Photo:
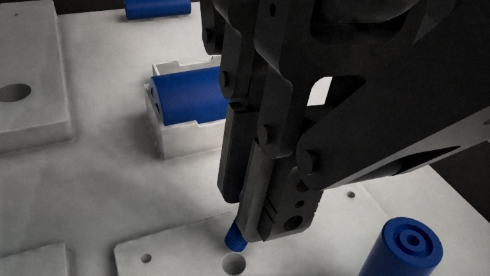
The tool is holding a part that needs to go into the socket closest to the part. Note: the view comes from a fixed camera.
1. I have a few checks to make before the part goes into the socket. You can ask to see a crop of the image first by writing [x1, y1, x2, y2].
[180, 176, 280, 276]
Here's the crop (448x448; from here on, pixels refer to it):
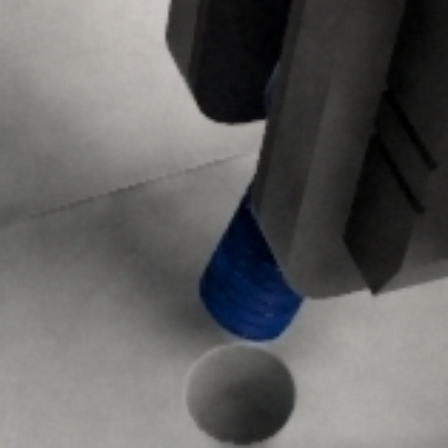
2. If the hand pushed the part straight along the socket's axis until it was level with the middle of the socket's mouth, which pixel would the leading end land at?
(240,340)
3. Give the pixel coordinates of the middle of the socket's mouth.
(240,392)
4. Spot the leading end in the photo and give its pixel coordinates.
(243,304)
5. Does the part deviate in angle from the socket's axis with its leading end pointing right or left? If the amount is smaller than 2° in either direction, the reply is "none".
left
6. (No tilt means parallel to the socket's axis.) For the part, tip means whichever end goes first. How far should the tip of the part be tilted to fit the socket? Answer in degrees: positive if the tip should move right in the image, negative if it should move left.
+18°
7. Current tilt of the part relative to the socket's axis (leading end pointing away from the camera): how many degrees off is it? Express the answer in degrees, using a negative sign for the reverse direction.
-12
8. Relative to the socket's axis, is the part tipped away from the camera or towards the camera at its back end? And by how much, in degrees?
away, 12°
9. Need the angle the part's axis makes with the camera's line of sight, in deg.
48°
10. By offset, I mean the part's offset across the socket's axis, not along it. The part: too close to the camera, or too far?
Too far
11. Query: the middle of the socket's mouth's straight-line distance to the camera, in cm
14.8 cm
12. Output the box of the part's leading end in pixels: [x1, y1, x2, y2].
[196, 265, 289, 344]
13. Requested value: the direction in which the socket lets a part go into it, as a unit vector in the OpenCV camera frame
[-0.07, 0.75, 0.66]
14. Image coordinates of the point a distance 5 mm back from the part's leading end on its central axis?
(266,262)
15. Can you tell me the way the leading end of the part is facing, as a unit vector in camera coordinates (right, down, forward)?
[-0.38, 0.80, 0.46]
